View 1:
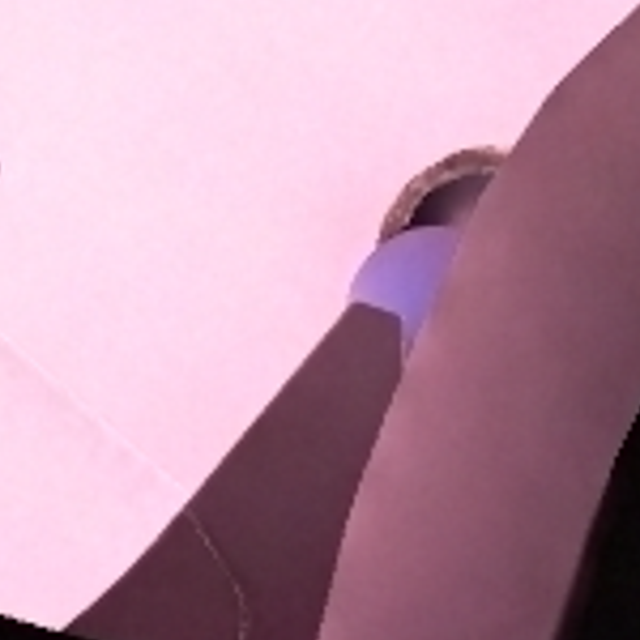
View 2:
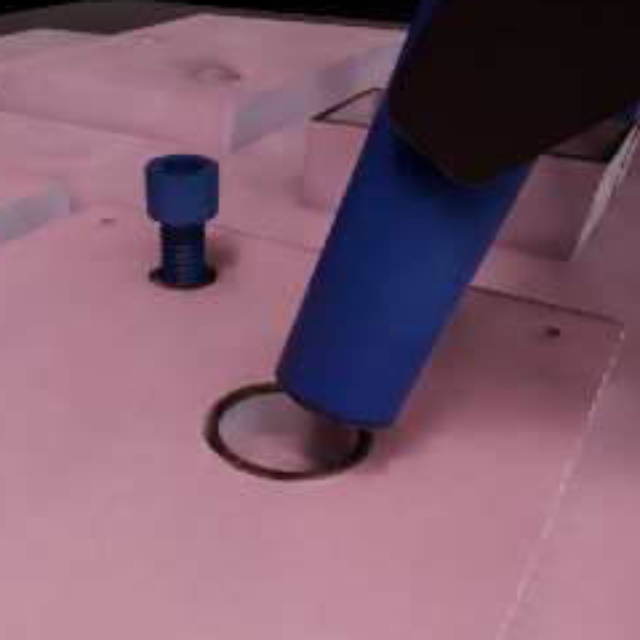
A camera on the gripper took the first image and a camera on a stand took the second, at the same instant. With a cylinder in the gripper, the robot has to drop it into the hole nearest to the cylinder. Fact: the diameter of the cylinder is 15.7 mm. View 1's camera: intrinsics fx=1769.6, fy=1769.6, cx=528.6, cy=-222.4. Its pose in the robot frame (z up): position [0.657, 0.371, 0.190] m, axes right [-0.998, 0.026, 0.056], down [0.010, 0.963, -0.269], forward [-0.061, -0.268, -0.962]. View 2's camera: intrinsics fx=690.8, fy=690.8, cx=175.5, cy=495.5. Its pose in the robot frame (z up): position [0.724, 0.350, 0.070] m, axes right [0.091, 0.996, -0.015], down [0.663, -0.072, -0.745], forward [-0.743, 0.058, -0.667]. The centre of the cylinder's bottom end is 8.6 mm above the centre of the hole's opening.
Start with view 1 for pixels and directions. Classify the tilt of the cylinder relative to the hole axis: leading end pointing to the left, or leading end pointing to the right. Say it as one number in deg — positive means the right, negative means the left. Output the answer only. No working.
-4

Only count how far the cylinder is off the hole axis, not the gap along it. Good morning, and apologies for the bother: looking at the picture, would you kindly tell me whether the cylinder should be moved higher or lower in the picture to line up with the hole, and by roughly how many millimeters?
Higher, by 3.8 mm

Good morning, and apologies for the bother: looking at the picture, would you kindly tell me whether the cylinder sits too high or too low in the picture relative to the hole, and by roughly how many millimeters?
Too low, by 3.8 mm

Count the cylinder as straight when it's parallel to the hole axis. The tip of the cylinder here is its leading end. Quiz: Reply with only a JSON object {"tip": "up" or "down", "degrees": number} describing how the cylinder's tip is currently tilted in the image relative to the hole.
{"tip": "up", "degrees": 17}
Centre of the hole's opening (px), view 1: (491, 267)
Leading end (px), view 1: (432, 311)
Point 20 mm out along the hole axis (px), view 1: (500, 267)
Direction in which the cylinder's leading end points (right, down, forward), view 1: [-0.13, -0.02, 0.99]
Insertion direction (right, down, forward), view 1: [-0.06, 0.27, 0.96]
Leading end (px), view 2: (334, 395)
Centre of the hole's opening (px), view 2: (288, 427)
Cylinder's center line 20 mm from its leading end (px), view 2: (412, 228)
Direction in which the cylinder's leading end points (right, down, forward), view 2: [-0.27, 0.78, 0.57]
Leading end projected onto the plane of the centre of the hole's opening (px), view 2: (325, 451)
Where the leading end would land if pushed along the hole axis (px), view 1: (431, 309)

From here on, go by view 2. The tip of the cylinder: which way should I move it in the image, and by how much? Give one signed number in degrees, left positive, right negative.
-15°

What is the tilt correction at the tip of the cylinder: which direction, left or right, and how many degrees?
Right, 15°
